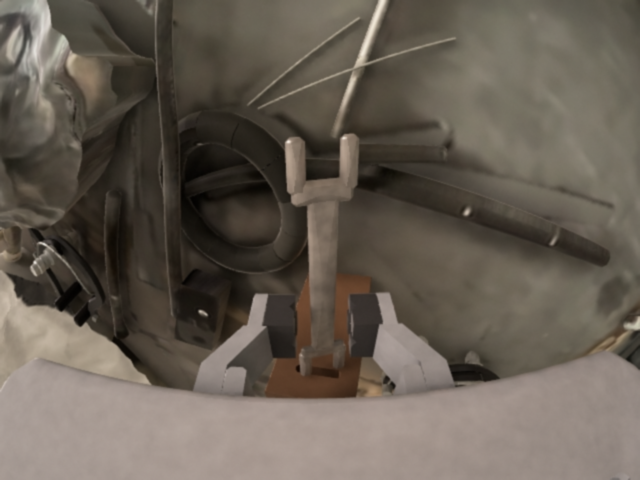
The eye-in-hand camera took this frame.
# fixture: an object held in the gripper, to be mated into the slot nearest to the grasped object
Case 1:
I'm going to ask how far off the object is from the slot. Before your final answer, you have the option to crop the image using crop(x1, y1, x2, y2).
crop(260, 230, 420, 390)
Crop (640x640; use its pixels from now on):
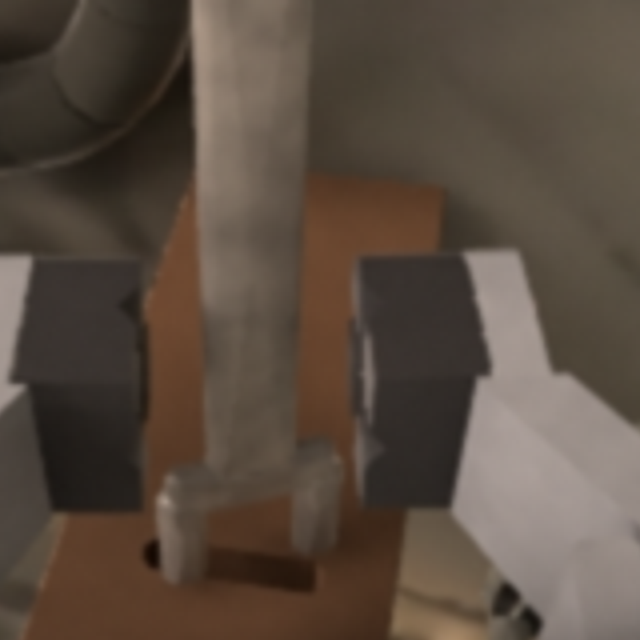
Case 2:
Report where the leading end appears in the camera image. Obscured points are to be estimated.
(250, 561)
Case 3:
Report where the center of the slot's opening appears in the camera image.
(233, 565)
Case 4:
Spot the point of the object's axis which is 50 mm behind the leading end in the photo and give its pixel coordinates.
(251, 230)
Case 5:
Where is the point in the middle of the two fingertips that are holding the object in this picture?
(248, 296)
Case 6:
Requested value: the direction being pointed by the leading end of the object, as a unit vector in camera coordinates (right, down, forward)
[0.00, 0.85, 0.53]
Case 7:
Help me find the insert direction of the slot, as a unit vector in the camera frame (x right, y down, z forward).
[0.01, 0.85, 0.53]
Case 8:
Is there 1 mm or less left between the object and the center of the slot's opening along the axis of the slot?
Yes
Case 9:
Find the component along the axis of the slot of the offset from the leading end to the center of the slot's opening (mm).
1 mm
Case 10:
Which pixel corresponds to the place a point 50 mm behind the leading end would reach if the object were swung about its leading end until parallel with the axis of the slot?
(244, 233)
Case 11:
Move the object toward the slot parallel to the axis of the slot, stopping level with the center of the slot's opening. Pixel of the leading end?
(250, 565)
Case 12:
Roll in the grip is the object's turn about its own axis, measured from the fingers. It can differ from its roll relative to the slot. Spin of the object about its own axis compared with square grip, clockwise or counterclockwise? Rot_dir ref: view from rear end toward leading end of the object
Counterclockwise
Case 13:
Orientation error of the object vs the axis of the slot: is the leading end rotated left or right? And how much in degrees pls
Left, 1°
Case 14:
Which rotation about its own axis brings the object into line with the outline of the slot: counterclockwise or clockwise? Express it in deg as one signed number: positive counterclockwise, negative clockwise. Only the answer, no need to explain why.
-27
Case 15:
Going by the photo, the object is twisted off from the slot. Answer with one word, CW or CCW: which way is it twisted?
CCW
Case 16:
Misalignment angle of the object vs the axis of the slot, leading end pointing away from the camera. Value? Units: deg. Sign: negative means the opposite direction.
0
